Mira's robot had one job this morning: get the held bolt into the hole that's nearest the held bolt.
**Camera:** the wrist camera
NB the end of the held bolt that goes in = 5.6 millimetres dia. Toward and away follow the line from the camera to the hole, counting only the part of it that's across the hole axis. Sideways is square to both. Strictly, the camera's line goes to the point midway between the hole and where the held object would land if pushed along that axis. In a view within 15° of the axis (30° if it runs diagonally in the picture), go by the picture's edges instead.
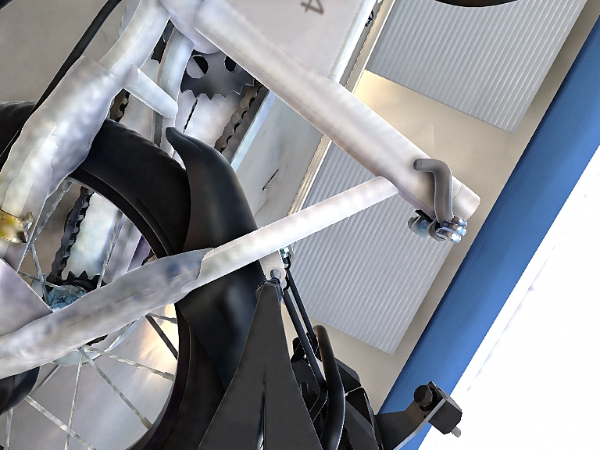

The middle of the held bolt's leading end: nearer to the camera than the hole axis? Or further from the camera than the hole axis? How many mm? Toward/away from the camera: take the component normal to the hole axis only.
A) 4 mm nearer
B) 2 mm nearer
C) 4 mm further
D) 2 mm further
A
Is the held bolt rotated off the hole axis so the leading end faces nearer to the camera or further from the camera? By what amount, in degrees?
Unclear from this view: somewhere between 12 deg nearer and 28 deg further. I'd look again from closer, or from another side.
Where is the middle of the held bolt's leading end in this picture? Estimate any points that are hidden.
x=274, y=283
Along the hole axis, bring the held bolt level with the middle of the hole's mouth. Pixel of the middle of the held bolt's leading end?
x=280, y=270
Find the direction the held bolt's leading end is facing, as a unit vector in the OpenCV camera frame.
[0.04, -0.05, 1.00]
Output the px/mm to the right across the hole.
1.7
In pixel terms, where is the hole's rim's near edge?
x=277, y=269
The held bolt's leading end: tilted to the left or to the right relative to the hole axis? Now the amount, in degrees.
Can't tell exactly from this view: somewhere between 6 deg left and 32 deg right. I'd look again from closer, or from another side.
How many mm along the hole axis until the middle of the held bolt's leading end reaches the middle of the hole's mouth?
27 mm
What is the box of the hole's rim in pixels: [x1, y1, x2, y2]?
[269, 268, 281, 280]
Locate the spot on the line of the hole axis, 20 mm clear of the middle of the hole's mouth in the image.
x=270, y=284
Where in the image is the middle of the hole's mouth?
x=275, y=274
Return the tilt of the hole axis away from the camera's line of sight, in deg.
16 deg
